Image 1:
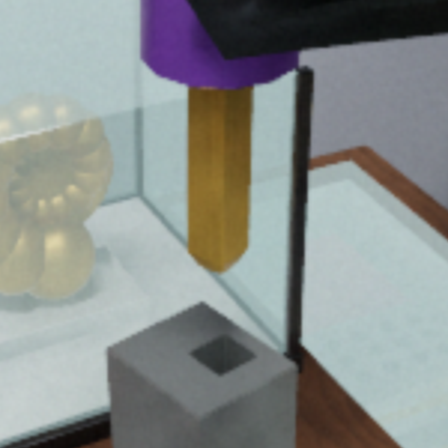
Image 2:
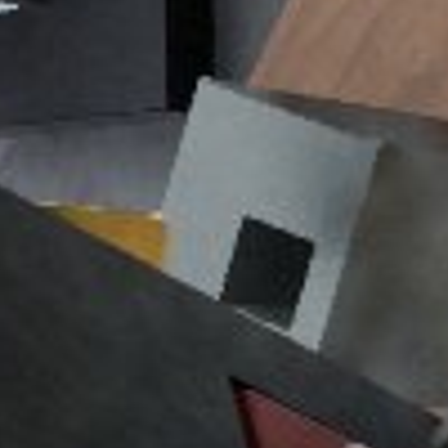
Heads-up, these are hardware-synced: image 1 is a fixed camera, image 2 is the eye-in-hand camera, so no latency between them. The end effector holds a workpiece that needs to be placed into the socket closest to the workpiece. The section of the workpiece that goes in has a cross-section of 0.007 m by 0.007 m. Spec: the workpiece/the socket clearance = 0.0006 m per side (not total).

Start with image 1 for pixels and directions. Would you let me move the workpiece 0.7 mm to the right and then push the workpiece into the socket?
No. Roll the workpiece 13° clockwise, as seen from its tail end. Then make that move, and slide it straight in.
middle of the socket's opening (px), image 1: (222, 354)
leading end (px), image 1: (218, 264)
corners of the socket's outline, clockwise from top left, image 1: (187, 353), (225, 333), (258, 356), (219, 376)
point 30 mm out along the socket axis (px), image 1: (223, 191)
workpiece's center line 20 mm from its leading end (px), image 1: (219, 149)
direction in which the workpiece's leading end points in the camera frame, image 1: [-0.12, 0.79, 0.59]
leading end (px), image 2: (147, 255)
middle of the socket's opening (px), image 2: (266, 272)
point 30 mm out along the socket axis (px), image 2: (48, 257)
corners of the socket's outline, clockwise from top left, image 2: (243, 214), (316, 242), (290, 332), (218, 302)
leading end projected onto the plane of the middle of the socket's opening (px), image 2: (265, 264)
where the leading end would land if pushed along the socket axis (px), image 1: (218, 354)
